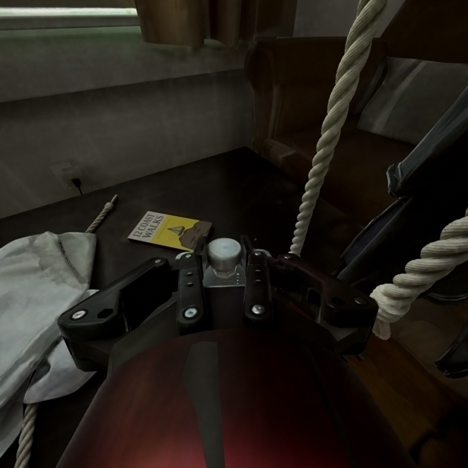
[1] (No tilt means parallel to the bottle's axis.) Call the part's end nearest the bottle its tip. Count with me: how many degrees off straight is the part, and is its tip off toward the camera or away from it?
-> 16 degrees, toward the camera.
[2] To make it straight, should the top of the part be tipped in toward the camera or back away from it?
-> It should be tipped 16 degrees in toward the camera.
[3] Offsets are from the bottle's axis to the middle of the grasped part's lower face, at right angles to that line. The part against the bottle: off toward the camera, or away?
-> toward the camera
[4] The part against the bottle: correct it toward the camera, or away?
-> away
